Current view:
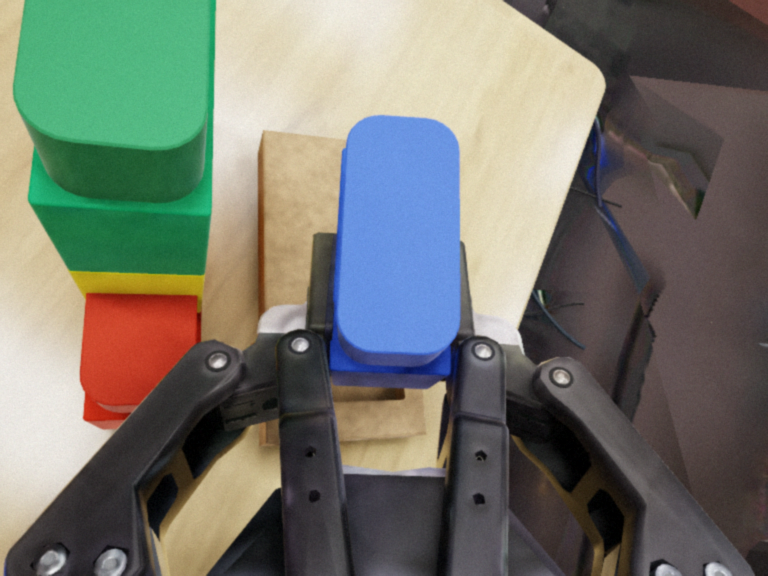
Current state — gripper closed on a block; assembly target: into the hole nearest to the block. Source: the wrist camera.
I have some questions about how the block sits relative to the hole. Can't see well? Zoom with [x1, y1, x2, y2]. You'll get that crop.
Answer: [220, 60, 570, 410]
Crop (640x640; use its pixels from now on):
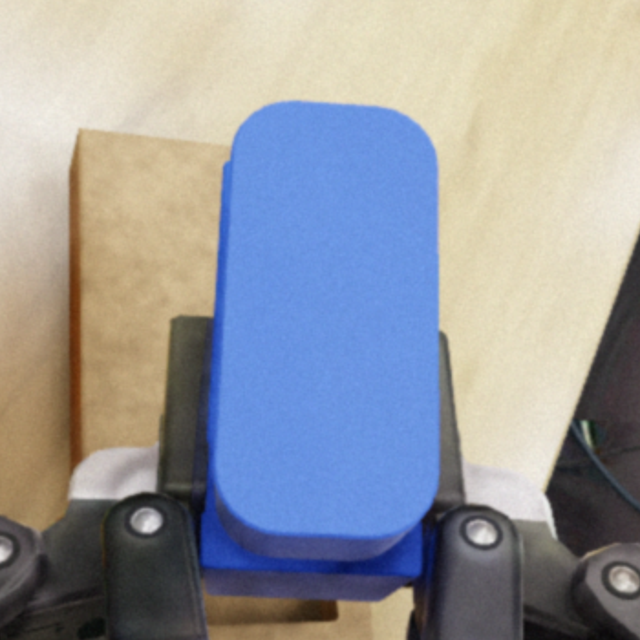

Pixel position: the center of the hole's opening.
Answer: [252, 466]

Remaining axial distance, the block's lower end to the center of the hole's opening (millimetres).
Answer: 30 mm

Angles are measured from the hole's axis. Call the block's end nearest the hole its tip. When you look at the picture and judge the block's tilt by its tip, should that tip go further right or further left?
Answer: The tip should go further left.

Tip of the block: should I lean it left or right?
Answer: Left.

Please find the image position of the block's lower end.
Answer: [300, 424]

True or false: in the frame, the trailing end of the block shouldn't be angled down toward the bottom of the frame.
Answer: True

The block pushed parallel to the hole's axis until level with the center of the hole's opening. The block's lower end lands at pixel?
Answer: [254, 464]

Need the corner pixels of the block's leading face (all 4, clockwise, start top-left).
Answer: [223, 260], [387, 269], [383, 602], [204, 595]

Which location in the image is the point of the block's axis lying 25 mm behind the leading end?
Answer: [311, 383]

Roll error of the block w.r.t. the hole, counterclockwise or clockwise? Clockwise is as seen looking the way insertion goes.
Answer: Clockwise

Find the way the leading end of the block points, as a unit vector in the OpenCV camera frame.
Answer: [-0.07, 0.27, 0.96]

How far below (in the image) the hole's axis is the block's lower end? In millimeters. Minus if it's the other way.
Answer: 0
